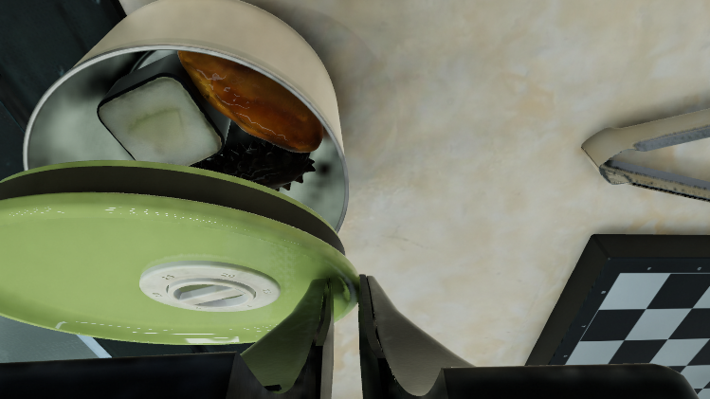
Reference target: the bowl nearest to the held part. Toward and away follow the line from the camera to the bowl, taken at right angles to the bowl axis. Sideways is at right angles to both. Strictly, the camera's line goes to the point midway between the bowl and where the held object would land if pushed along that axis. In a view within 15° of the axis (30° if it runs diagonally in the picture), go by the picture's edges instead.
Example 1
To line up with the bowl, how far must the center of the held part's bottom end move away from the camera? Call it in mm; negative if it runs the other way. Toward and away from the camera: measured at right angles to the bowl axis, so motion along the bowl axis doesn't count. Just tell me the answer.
-0.6

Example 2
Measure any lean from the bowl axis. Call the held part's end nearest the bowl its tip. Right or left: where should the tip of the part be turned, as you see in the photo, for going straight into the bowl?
right

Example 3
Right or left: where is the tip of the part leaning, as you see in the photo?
left

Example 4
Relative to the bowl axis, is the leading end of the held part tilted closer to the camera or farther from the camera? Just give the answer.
closer

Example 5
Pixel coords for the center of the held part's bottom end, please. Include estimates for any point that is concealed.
(179,253)

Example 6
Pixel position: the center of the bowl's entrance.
(198,194)

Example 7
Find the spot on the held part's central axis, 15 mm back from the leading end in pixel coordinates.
(171,298)

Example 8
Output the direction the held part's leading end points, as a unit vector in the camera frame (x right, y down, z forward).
[-0.04, -0.86, 0.51]

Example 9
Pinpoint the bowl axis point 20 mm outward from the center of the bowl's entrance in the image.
(186,229)

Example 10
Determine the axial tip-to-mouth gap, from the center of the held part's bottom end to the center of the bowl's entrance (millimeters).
30.8 mm

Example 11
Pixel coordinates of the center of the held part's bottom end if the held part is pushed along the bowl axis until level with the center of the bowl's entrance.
(197,195)
